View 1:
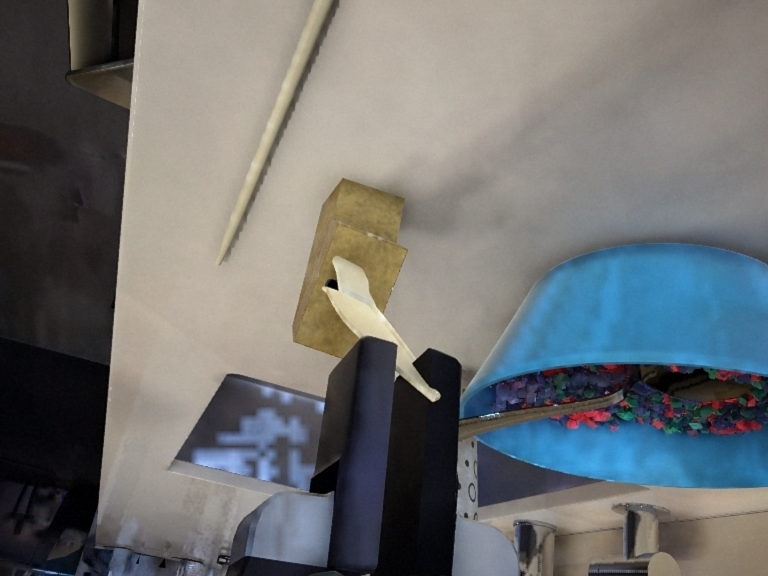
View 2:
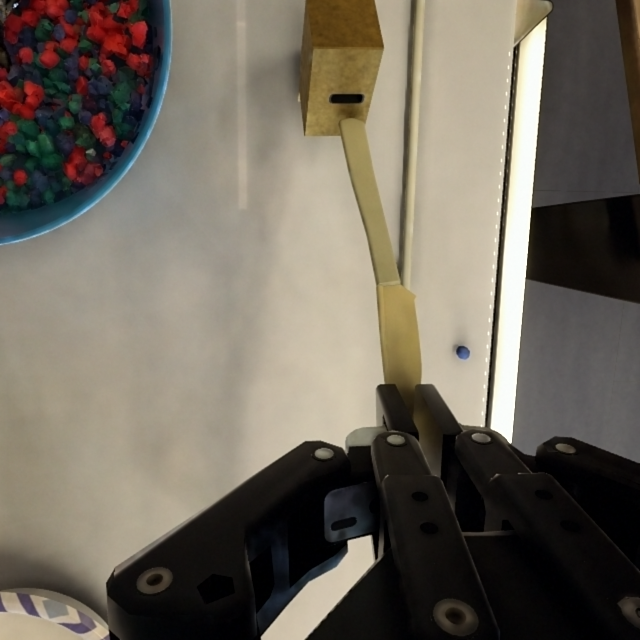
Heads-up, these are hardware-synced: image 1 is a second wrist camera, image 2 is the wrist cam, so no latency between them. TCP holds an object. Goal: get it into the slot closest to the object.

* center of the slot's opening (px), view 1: [344, 291]
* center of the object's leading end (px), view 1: [347, 265]
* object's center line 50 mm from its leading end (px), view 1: [359, 287]
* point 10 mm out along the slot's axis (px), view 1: [347, 295]
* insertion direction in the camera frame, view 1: [-0.14, -0.15, 0.98]
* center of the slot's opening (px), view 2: [346, 98]
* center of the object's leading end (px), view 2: [350, 119]
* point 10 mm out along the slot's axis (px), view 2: [349, 116]
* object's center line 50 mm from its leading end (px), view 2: [366, 213]
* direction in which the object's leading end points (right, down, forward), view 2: [-0.11, -0.92, 0.39]
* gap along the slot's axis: 2 mm
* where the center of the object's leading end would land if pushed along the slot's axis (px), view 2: [349, 115]
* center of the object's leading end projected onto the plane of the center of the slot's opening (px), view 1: [346, 264]

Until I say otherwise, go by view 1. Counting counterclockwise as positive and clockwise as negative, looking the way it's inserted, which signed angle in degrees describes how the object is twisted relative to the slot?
-6°

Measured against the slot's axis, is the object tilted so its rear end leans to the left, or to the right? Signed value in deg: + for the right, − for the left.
-1

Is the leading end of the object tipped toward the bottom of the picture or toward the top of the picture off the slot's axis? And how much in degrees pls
up, 1 deg

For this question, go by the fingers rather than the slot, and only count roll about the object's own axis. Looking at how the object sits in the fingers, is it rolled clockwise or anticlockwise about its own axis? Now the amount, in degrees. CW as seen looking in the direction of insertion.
clockwise, 11 deg

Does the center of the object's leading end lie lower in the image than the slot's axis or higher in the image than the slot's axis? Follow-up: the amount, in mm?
higher, 10 mm

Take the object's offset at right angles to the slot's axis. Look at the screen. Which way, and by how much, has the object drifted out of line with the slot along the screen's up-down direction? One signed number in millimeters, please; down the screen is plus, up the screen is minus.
-10 mm

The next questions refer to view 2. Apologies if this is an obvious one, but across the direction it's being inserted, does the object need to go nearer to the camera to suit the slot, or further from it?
nearer

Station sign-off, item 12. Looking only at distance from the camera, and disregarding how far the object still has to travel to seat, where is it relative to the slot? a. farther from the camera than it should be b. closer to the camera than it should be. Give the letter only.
a
